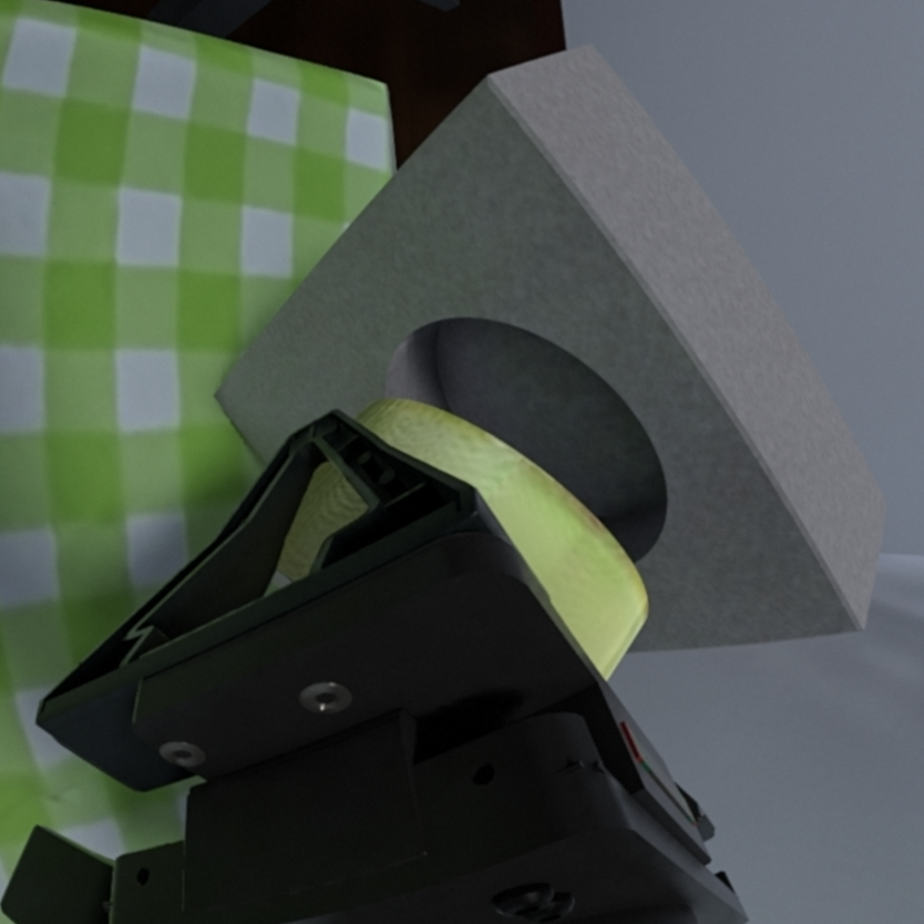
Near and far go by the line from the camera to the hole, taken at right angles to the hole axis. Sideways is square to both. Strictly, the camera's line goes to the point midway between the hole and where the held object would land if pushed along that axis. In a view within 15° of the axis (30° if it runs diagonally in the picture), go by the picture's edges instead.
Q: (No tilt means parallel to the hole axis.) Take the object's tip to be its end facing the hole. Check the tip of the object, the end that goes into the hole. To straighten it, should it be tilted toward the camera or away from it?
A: Away from it
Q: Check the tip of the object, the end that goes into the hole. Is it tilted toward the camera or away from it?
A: Toward the camera
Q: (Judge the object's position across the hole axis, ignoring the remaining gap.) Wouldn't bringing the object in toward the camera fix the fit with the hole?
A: No
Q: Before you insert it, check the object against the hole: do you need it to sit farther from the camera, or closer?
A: Farther
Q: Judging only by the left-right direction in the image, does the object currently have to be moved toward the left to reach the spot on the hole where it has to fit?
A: Yes
